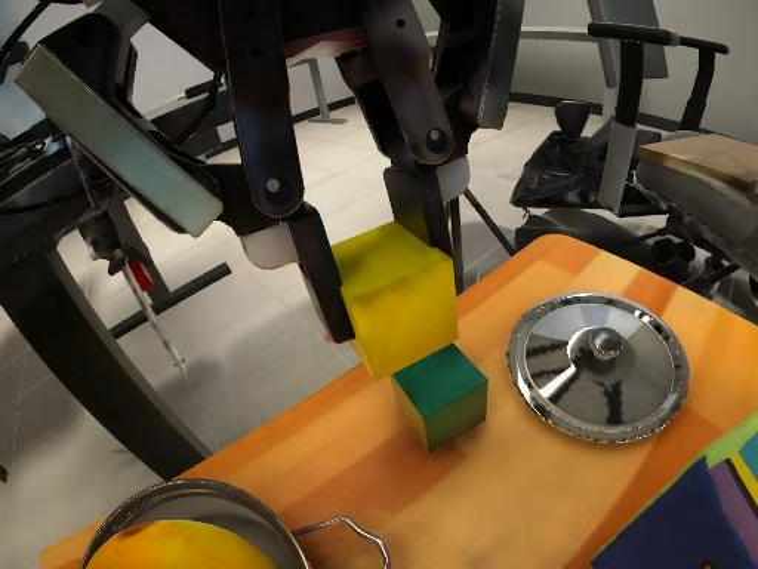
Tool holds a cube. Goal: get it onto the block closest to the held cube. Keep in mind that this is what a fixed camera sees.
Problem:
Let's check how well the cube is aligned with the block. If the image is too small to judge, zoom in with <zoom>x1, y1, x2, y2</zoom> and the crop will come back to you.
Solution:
<zoom>260, 200, 580, 520</zoom>
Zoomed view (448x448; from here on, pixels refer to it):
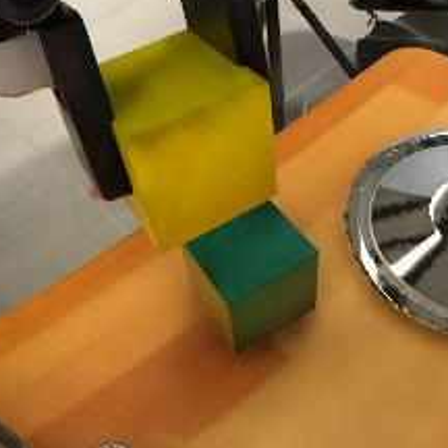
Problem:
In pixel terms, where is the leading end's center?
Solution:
x=188, y=184
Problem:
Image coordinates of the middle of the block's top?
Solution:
x=246, y=242
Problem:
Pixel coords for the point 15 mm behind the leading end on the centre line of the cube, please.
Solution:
x=176, y=132
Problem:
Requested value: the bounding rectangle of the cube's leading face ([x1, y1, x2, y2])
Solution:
[107, 127, 279, 257]
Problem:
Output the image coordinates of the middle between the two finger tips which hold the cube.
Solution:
x=175, y=143
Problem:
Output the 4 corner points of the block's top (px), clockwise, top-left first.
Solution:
x=175, y=232, x=261, y=188, x=322, y=251, x=228, y=305
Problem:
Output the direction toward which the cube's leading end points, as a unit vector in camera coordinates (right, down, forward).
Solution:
[0.19, 0.80, 0.57]
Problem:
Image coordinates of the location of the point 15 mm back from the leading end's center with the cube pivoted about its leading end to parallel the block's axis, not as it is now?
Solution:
x=177, y=133
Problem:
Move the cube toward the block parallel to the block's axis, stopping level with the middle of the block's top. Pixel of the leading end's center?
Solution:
x=205, y=266
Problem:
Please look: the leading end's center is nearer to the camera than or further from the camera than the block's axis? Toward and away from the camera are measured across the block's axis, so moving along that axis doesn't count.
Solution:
nearer
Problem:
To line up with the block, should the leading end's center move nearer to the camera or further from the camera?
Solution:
further
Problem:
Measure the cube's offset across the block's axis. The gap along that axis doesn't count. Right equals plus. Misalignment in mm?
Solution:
-12.1 mm
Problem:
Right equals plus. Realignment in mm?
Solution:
12.1 mm
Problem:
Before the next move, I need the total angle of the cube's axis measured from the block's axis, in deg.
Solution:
1.4
